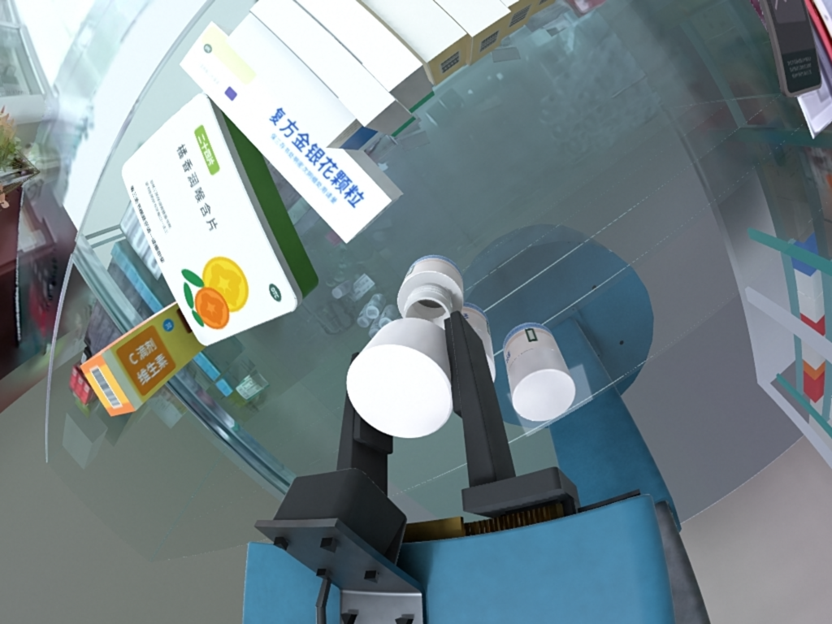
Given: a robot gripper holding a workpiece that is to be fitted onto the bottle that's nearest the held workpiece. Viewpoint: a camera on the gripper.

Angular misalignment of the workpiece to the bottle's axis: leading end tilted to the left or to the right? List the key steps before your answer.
Leading end at (415,362)
20 mm back along its center line: (402,386)
If it were straight, that would be at (408,389)
The difference has a component of 7.1 px to the left
At about 2.67 px/mm, that's 7.1 / 2.67 = 2.7 mm
Its back end leans asin(2.7 / 20) = 8° that way, so its leading end points to the right
Final answer: Right

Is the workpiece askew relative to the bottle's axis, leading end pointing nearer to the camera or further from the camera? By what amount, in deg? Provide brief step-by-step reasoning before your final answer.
If it were straight, the workpiece would be seen about 33° from end-on
It's seen about 32° from end-on
Its back end leans 33 - 32 = 1° nearer to the camera, so its leading end points further from the camera
Final answer: Further, 1°

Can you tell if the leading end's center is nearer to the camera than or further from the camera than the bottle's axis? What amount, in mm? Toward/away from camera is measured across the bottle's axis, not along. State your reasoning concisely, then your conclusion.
Leading end at (415,362), bottle at (426,319)
Gap along the axis ≈ 50.3 mm
Pushed straight on, it lands at (426,313)
Its miss has a component of 5.3 px nearer to the camera
Scale that way ≈ 1.66 px/mm
Offset = 5.3 / 1.66 = 3.2 mm
Final answer: Nearer, 3.2 mm
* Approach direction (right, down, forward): [0.12, -0.40, 0.91]
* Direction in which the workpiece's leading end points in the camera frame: [0.24, -0.34, 0.91]
